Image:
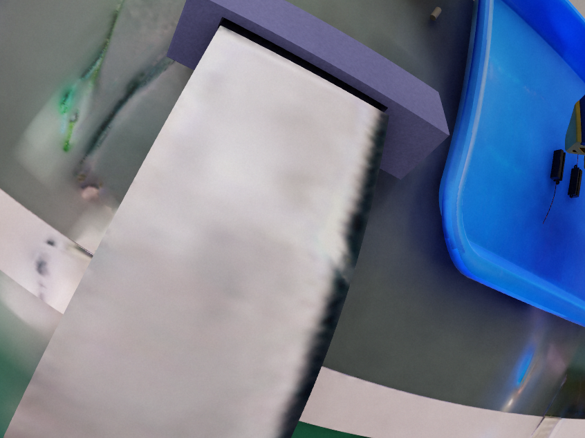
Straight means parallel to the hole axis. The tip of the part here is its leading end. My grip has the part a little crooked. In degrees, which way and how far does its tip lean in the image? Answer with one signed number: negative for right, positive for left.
-5°
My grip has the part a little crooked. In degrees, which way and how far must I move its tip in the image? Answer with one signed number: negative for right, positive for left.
5°
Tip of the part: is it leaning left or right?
Right.
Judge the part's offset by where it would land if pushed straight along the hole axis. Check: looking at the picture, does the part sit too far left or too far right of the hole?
Too far right
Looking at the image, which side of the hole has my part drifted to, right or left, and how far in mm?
Right, 0.9 mm
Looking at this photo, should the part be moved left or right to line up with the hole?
It should be moved left.
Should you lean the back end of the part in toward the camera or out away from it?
toward
